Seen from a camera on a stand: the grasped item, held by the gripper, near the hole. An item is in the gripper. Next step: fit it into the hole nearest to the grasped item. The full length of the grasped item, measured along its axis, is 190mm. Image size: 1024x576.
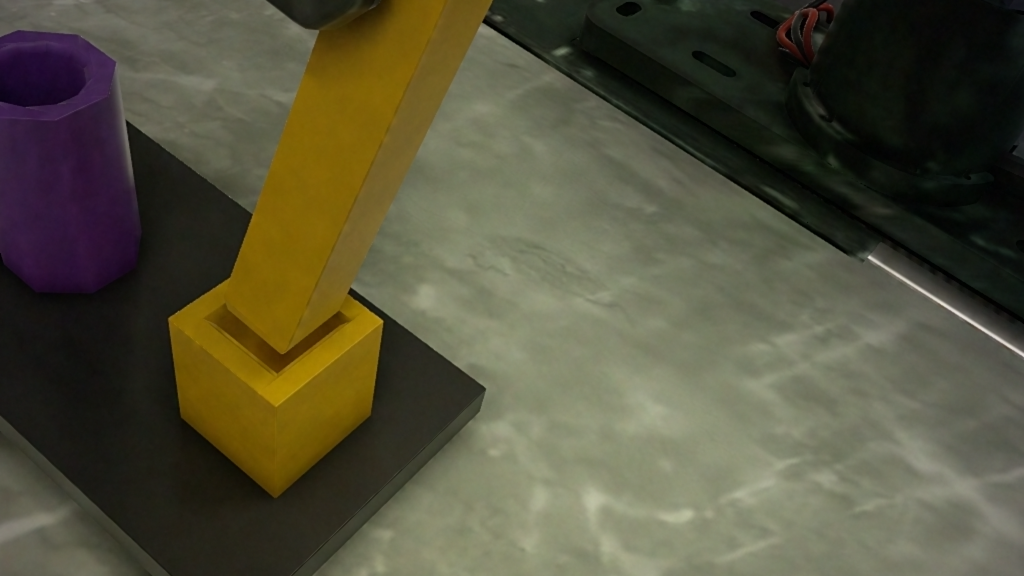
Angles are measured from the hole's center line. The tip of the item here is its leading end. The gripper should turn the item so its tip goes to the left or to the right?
So the tip goes to the right.
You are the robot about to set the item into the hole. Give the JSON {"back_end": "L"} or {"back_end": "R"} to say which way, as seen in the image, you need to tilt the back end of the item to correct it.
{"back_end": "L"}
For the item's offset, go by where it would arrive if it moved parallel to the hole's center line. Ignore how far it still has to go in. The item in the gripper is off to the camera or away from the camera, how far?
To the camera, 2.2 mm.
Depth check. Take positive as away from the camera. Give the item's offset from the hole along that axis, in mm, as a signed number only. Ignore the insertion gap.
-2.2
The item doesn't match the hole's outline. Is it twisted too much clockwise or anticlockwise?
anticlockwise
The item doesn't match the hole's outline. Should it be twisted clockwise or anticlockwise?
clockwise
